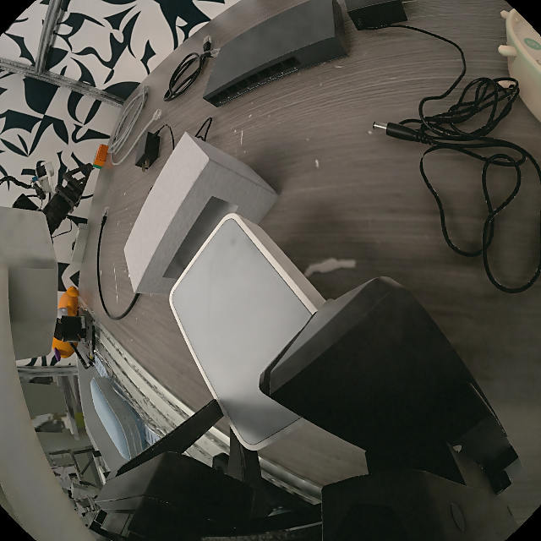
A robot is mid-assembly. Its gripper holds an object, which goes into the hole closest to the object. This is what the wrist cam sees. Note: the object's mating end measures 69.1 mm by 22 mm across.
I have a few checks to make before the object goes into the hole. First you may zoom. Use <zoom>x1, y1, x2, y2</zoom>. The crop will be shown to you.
<zoom>30, 110, 330, 410</zoom>
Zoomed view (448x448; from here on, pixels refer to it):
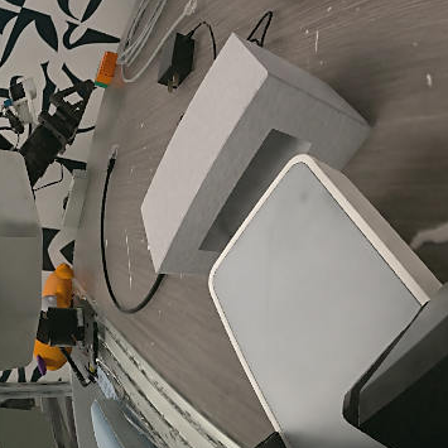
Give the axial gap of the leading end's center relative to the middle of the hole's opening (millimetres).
24.4
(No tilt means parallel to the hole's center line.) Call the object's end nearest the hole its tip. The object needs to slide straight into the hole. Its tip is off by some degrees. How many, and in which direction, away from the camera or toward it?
3 degrees, away from the camera.
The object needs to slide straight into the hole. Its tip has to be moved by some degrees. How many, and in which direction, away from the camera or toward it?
3 degrees, toward the camera.
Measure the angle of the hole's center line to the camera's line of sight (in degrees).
47
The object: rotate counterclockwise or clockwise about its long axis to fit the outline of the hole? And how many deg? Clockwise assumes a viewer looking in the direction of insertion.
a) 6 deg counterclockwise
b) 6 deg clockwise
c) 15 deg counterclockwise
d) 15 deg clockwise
a
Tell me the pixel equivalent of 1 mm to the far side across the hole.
1.5
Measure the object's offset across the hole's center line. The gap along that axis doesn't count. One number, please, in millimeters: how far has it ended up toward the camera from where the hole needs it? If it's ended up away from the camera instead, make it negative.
+9.3 mm
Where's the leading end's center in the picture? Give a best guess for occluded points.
(266, 223)
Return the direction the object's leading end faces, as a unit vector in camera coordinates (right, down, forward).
[-0.53, -0.67, 0.52]
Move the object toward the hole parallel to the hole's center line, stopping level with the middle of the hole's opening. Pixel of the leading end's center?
(246, 185)
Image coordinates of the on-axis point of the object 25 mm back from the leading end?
(293, 267)
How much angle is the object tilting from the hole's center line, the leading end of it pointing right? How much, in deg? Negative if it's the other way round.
-1
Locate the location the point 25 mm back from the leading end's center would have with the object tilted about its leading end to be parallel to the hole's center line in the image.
(293, 270)
